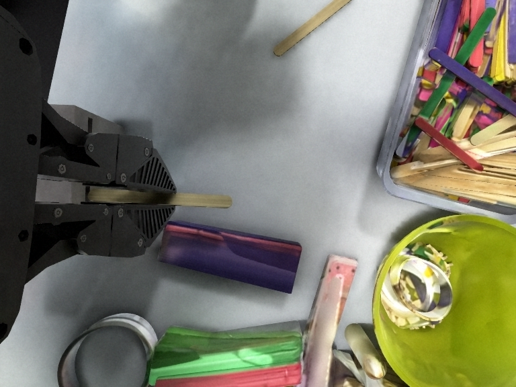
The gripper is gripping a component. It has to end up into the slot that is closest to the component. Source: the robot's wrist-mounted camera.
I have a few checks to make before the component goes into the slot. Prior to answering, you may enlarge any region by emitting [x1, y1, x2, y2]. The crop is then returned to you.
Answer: [70, 150, 170, 250]
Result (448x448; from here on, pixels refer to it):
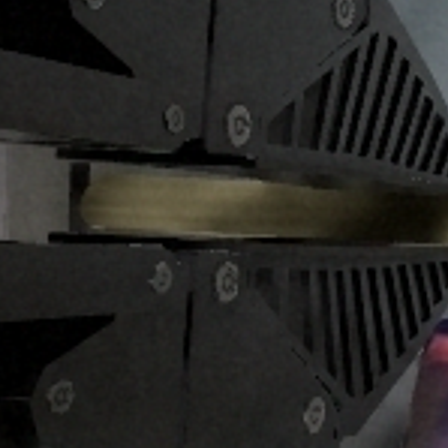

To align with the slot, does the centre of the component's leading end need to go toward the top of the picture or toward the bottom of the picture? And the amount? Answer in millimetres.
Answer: 0.1 mm down

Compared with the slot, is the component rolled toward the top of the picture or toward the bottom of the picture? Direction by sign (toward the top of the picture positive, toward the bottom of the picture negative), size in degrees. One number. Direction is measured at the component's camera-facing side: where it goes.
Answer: 22

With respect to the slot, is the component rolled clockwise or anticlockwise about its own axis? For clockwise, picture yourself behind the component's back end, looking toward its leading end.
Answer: clockwise

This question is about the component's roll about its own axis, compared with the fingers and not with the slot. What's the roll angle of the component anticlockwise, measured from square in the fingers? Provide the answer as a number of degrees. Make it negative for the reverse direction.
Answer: -19

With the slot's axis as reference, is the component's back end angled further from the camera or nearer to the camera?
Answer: nearer

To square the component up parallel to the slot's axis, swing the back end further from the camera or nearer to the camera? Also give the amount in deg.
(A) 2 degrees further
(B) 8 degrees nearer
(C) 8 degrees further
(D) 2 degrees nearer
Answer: A

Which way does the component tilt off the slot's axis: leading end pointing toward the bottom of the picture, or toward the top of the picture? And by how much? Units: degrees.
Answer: 0 degrees
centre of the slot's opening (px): (79, 201)
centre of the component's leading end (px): (84, 200)
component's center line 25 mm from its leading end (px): (226, 208)
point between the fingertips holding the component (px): (393, 217)
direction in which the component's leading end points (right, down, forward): [-1.00, -0.05, 0.07]
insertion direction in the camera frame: [-1.00, -0.04, 0.03]
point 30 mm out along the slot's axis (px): (253, 209)
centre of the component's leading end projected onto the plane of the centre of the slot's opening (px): (78, 200)
